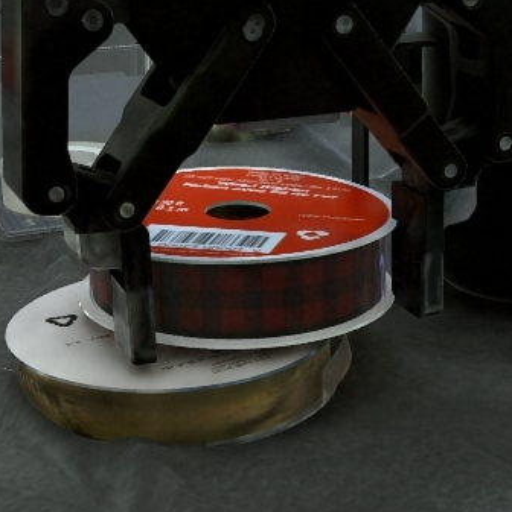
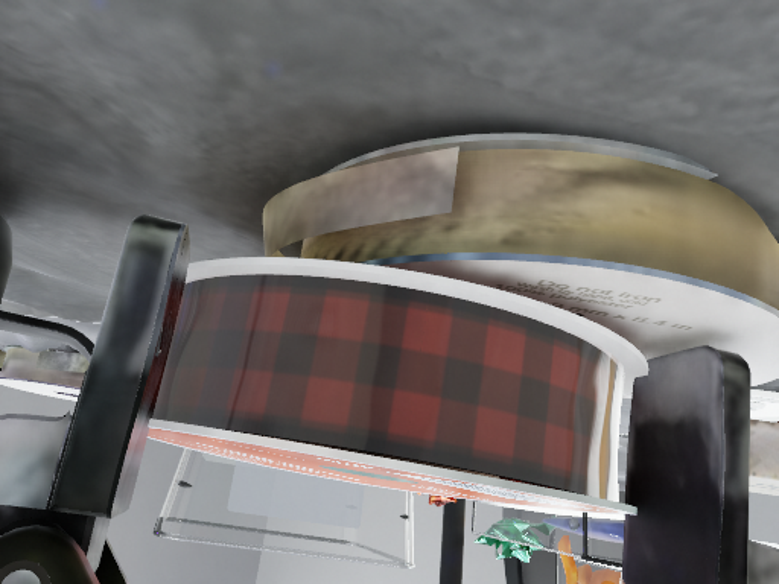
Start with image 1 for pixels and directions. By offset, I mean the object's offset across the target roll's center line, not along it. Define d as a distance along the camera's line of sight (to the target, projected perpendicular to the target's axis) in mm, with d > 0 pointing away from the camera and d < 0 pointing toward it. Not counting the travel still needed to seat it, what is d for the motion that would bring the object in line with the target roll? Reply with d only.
-9.9
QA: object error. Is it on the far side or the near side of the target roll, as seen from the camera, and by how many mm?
Far side, 9.9 mm
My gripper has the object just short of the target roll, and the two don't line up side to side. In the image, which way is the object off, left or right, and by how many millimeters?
Right, 7.3 mm
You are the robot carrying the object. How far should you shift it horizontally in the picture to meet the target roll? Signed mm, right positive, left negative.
-7.3 mm
